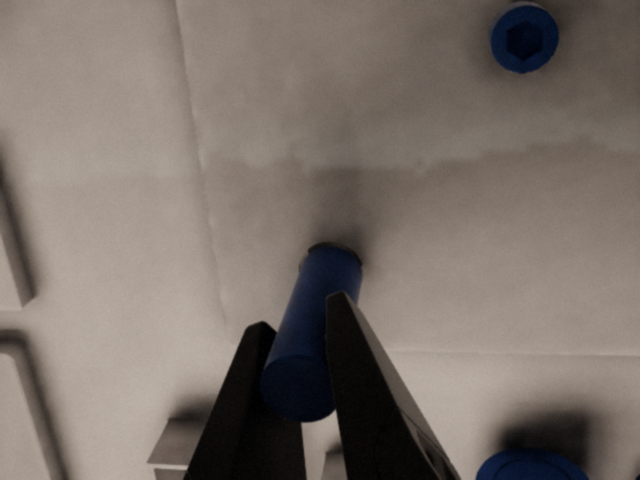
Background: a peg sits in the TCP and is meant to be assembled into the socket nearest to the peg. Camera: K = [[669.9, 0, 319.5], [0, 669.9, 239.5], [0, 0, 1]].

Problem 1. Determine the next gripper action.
It's lined up and straight, so guide it straight in.
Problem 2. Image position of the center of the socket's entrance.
(331, 271)
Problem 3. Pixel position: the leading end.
(331, 273)
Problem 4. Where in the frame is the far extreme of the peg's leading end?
(324, 299)
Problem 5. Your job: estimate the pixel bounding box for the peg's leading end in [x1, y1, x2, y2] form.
[301, 245, 362, 300]
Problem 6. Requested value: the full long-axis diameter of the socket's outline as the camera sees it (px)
65
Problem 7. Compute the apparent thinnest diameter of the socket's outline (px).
56
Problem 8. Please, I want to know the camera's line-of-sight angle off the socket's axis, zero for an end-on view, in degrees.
29
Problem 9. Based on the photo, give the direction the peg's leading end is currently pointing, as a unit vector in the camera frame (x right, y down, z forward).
[0.14, -0.41, 0.90]
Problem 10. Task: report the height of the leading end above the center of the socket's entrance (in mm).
1.2
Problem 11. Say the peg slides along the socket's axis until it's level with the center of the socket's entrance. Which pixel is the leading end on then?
(332, 271)
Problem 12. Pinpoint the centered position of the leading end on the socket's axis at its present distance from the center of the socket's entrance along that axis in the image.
(330, 273)
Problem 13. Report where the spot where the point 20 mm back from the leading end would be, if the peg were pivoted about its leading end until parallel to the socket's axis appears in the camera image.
(320, 313)
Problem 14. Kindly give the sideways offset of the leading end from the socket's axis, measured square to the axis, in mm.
0.3
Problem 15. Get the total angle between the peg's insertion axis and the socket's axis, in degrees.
0
